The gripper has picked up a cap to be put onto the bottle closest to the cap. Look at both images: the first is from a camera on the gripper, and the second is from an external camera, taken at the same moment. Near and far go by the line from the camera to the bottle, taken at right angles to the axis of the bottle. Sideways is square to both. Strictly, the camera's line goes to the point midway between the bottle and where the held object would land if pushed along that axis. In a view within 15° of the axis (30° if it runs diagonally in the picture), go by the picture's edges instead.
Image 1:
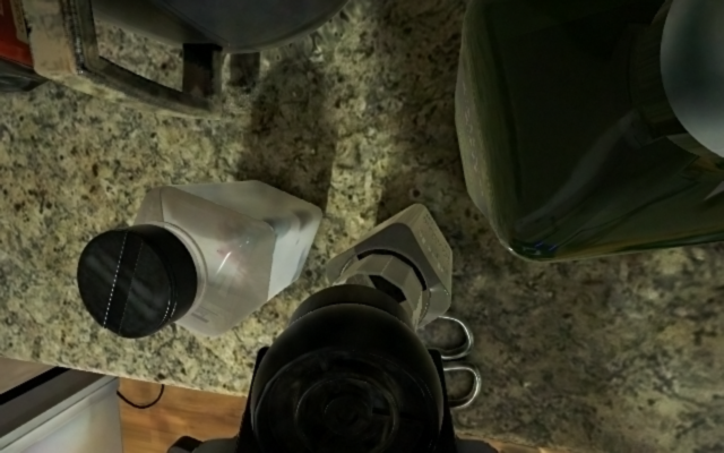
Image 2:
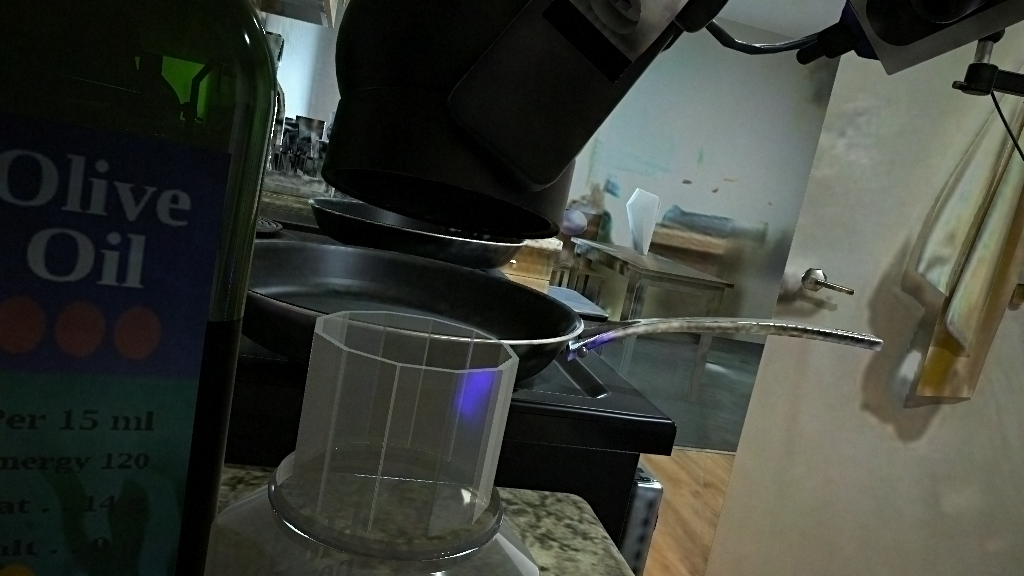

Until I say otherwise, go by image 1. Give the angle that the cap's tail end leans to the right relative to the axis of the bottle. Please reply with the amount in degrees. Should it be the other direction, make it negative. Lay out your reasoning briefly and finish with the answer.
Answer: Leading end at [350, 345]
30 mm back along its center line: [347, 403]
If it were straight, that would be at [322, 394]
The difference has a component of 26.6 px to the right
At about 3.65 px/mm, that's 26.6 / 3.65 = 7.3 mm
Its tail end leans asin(7.3 / 30) = 14° that way, so its leading end points to the left
Final answer: 14
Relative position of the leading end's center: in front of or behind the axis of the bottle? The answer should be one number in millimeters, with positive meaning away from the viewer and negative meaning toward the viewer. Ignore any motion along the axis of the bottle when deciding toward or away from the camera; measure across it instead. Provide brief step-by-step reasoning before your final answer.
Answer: Image 1: leading end at [350, 345], bottle at [367, 317]
Image 2: leading end at [442, 208], bottle at [418, 338]
Let g be the gap along the axis, d the offset away from image 1's camera, and s the offset to the right in image 1
s ≈ -0.3 mm
In image 1 it looks 11.5 mm out along the axis: 0.43 g + 0.9 d = 11.5
In image 2 it looks 25.7 mm out along the axis: 0.97 g - 0.08 d + 0.24 s = 25.7
Solving: g = 26.6 mm, d = 0.1 mm
Final answer: 0.1
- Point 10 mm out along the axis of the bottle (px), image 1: [362, 327]
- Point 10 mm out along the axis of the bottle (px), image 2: [426, 290]
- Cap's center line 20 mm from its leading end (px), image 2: [464, 110]
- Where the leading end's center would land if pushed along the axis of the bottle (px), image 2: [418, 338]
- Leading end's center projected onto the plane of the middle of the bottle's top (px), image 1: [367, 317]
